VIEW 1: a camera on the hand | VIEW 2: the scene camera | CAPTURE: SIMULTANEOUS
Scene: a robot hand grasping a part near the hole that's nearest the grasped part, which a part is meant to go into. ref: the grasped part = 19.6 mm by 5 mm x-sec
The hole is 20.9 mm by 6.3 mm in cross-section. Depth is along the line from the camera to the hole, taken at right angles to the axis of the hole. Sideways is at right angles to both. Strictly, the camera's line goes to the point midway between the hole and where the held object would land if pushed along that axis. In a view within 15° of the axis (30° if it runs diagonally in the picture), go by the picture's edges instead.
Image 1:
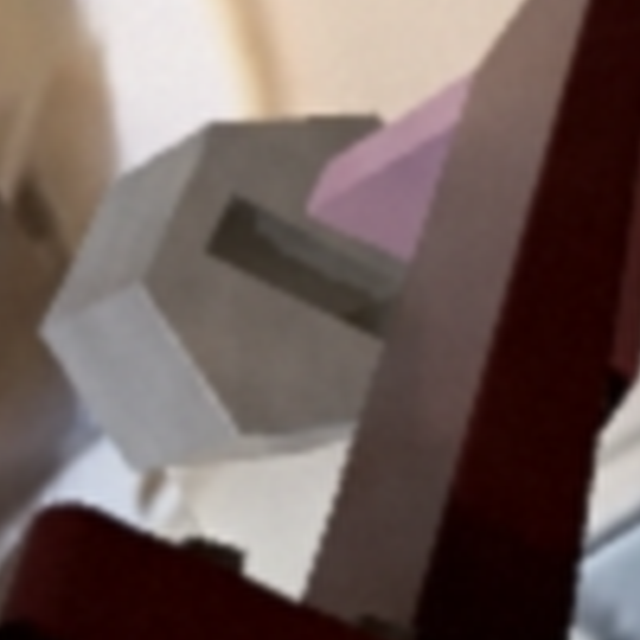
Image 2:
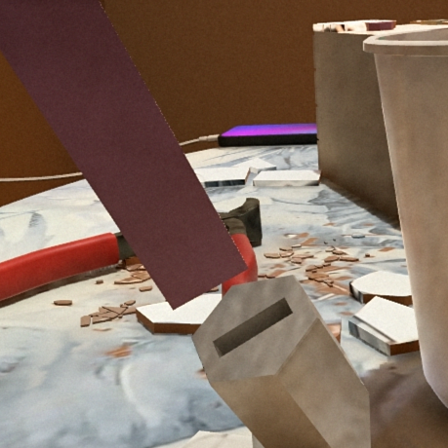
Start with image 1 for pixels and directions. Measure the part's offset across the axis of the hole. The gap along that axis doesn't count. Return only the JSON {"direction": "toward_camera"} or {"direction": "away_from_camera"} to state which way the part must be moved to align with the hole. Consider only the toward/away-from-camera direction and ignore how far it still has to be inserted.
{"direction": "toward_camera"}

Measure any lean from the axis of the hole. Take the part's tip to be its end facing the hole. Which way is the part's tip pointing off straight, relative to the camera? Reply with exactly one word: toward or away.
away

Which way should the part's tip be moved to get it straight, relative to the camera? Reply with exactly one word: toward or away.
toward

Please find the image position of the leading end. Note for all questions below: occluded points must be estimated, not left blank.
(410, 233)

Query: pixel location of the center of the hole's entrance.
(311, 269)

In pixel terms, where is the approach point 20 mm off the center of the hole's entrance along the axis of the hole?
(386, 236)

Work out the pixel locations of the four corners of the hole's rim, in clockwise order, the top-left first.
(231, 193), (414, 287), (390, 346), (205, 251)

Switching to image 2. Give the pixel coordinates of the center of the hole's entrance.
(252, 327)

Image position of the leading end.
(208, 283)

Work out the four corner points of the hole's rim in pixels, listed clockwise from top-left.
(212, 341), (284, 297), (293, 312), (219, 358)

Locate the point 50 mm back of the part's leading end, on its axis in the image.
(100, 108)

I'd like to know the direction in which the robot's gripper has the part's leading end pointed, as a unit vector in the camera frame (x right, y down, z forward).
[0.38, 0.68, 0.62]

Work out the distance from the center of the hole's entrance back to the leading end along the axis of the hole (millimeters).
20 mm

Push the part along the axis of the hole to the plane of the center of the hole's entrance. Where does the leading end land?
(247, 334)

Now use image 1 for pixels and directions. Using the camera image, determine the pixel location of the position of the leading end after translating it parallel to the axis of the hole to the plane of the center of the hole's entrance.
(332, 266)

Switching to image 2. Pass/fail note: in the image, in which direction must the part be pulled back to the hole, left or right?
Right

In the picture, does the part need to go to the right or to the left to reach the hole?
It needs to go to the right.
